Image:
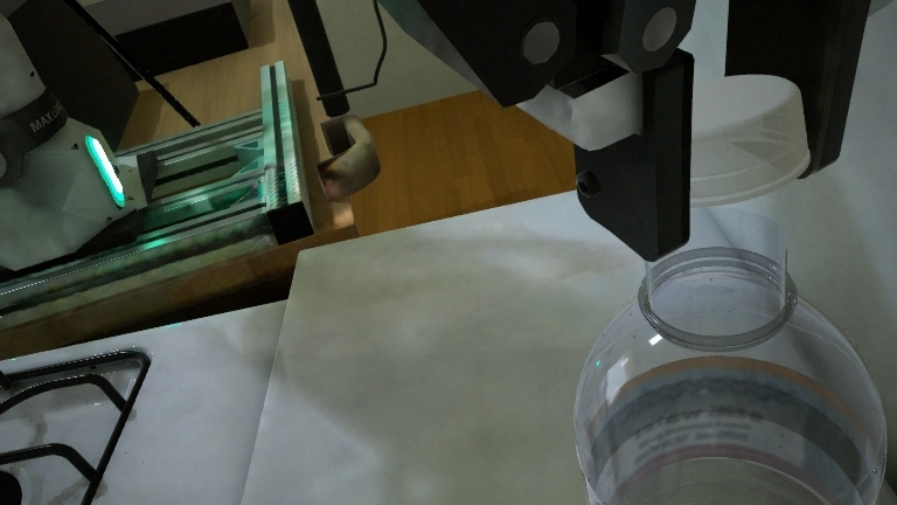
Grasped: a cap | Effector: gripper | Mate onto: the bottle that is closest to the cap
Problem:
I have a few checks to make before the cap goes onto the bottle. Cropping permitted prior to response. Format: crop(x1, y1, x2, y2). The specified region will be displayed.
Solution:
crop(527, 40, 897, 410)
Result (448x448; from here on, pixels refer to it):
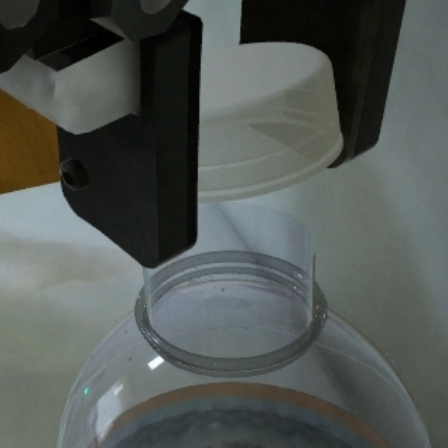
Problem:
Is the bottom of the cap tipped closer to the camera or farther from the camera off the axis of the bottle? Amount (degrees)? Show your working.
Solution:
Bottom at [231, 157]
10 mm back along its center line: [221, 91]
If it were straight, that would be at [229, 94]
The difference has a component of 4.4 px farther from the camera
At about 3.34 px/mm, that's 4.4 / 3.34 = 1.3 mm
Its top leans asin(1.3 / 10) = 7° that way, so its bottom points closer to the camera
=> Closer, 7 degrees
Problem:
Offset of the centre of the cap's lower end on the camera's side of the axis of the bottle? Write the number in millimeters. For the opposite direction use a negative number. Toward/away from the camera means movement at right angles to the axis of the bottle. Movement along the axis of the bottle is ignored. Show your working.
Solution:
Bottom at [231, 157], bottle at [226, 301]
Gap along the axis ≈ 25.3 mm
Pushed straight on, it lands at [236, 296]
Its miss has a component of 4.1 px farther from the camera
Scale that way ≈ 4.01 px/mm
Offset = 4.1 / 4.01 = 1.0 mm
=> -1.0
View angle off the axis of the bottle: 51 degrees
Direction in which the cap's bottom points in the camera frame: [0.29, 0.87, 0.41]
